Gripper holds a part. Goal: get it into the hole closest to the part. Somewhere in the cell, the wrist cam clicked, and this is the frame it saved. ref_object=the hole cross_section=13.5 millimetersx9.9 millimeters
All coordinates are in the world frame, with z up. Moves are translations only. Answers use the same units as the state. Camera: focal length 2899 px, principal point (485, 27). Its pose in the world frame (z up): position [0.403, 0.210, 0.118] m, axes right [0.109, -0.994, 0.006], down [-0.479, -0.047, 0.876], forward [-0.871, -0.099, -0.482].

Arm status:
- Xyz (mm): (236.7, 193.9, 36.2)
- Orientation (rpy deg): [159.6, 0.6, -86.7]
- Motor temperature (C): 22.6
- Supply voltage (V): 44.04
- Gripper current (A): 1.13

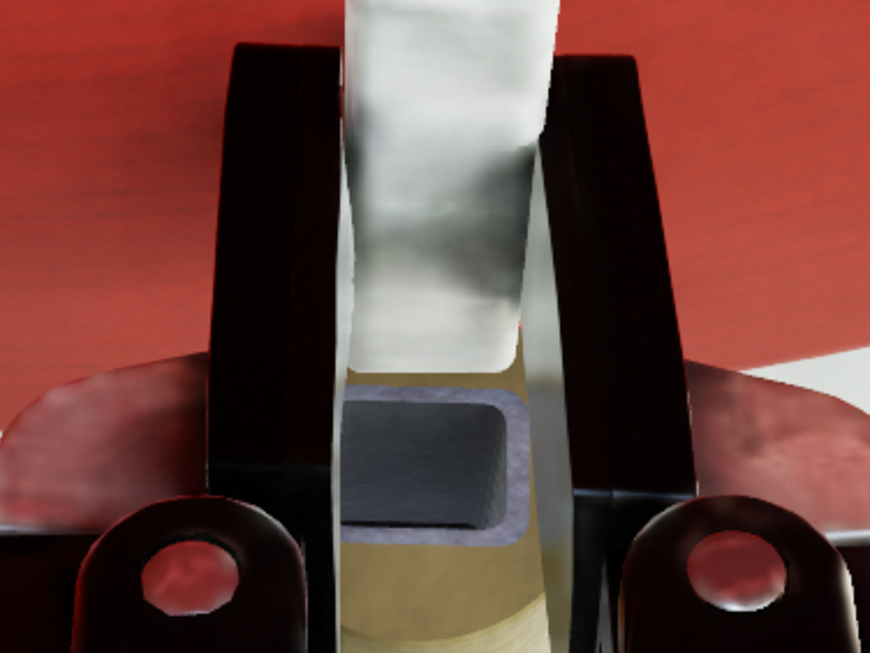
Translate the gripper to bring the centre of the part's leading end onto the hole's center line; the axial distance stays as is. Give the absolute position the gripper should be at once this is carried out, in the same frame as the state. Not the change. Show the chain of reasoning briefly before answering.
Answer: Now at (236.7, 193.9, 36.2)
Move by (0.0, 0.0, 3.2)
x: 236.7 + 0.0 = 236.7
y: 193.9 + 0.0 = 193.9
z: 36.2 + 3.2 = 39.4
Final answer: (236.7, 193.9, 39.4)
